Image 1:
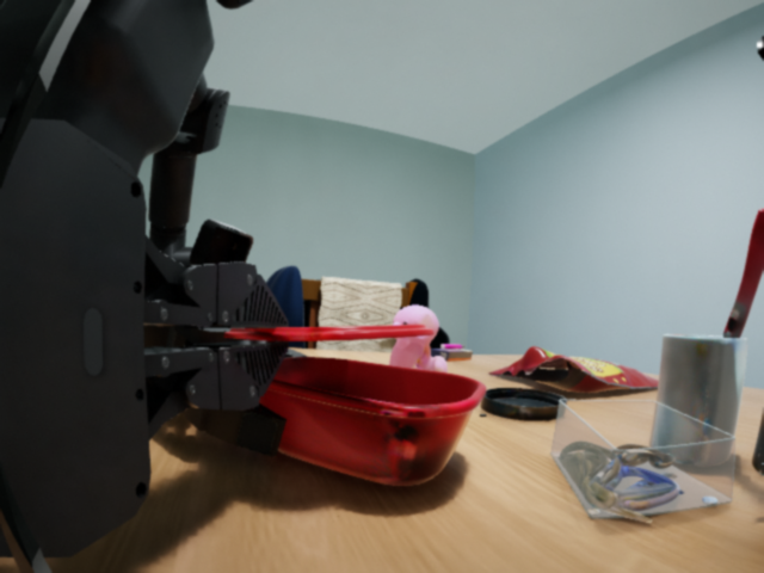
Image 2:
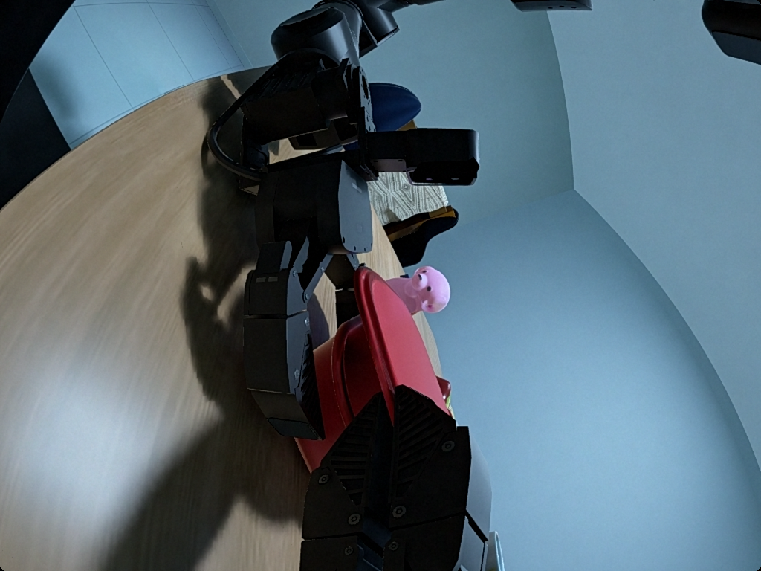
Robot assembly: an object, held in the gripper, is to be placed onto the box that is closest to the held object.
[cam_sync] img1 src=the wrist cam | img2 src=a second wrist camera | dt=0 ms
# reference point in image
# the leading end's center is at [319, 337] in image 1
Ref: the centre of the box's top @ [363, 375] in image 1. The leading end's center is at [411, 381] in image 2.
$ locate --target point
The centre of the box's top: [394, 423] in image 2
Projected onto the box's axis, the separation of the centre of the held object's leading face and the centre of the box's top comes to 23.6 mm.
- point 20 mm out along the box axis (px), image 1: [366, 346]
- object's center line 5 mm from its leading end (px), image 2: [418, 378]
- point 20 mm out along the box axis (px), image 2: [421, 417]
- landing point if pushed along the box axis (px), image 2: [377, 389]
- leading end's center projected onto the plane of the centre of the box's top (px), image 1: [317, 370]
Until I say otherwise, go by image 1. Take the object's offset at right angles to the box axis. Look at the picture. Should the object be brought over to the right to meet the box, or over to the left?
right
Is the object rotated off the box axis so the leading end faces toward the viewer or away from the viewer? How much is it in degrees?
toward, 3°
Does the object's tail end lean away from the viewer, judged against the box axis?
yes
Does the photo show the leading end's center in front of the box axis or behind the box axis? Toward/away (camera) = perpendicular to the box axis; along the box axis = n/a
behind
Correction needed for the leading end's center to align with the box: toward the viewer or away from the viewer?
toward
